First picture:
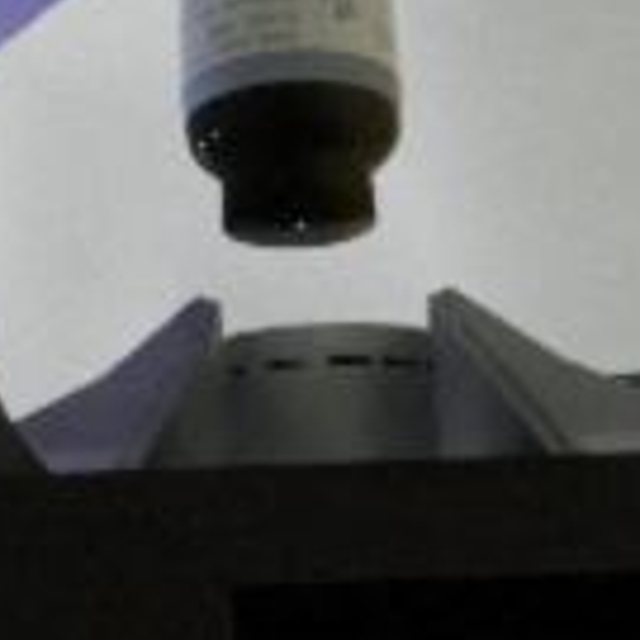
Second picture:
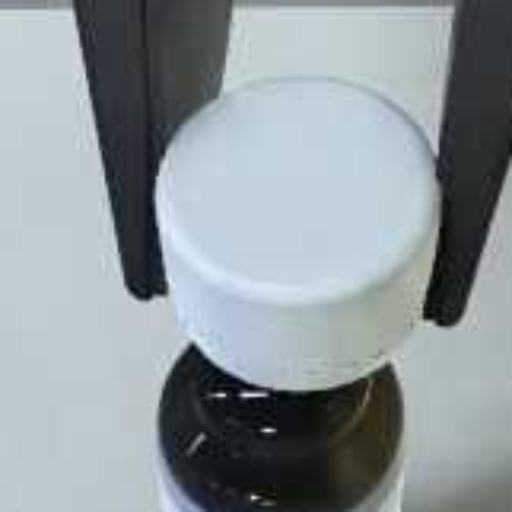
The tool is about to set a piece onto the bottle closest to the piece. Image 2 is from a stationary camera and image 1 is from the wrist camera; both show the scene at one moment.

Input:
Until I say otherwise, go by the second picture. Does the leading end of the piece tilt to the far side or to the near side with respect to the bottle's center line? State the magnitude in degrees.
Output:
Far side, 6°
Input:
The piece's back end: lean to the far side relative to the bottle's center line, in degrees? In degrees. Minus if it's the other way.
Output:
-6
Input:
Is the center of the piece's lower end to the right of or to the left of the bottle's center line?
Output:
Right
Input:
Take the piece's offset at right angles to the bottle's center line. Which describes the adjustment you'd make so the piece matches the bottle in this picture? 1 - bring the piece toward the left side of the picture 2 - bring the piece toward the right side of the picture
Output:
1
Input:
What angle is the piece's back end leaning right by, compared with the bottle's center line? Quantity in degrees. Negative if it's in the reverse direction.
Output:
-2
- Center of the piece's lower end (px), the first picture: (327, 337)
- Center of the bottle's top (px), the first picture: (299, 225)
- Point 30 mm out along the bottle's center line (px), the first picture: (321, 566)
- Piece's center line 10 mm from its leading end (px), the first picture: (333, 453)
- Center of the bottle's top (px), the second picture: (281, 349)
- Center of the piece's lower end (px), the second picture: (304, 276)
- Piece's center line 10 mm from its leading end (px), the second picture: (300, 204)
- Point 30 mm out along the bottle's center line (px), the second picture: (277, 102)
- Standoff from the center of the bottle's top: 10.8 mm
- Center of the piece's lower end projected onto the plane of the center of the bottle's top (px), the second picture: (303, 353)
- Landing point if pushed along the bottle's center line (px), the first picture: (319, 224)
